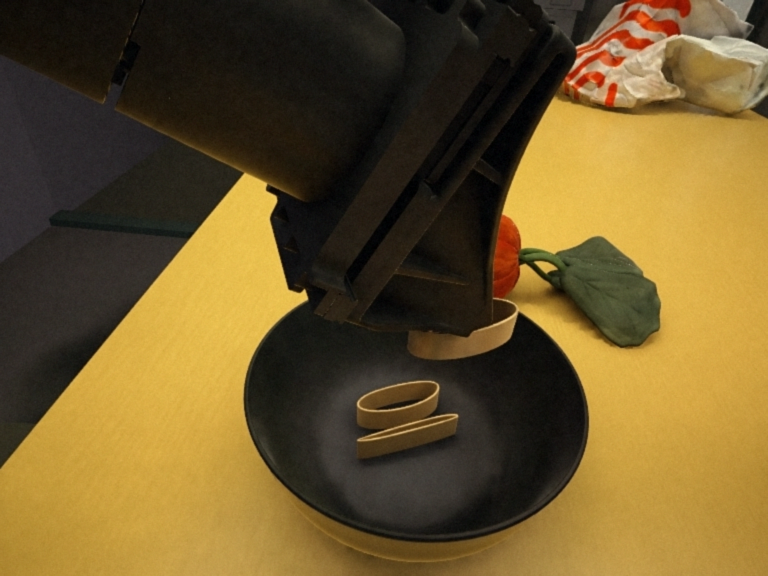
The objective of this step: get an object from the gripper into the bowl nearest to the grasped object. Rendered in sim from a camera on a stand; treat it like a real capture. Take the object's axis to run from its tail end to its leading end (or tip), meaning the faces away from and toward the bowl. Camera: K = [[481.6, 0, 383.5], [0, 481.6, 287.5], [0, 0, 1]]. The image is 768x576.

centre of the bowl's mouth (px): x=416, y=371
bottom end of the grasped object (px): x=460, y=340
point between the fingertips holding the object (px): x=475, y=316
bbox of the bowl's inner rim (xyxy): [249, 279, 583, 534]
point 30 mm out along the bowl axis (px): x=421, y=326
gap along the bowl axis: 29.8 mm
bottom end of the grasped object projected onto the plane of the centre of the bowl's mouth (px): x=451, y=385

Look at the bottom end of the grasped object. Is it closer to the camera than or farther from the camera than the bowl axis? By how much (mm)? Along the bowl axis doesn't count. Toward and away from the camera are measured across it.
closer, 5.1 mm
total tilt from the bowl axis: 1.7 degrees
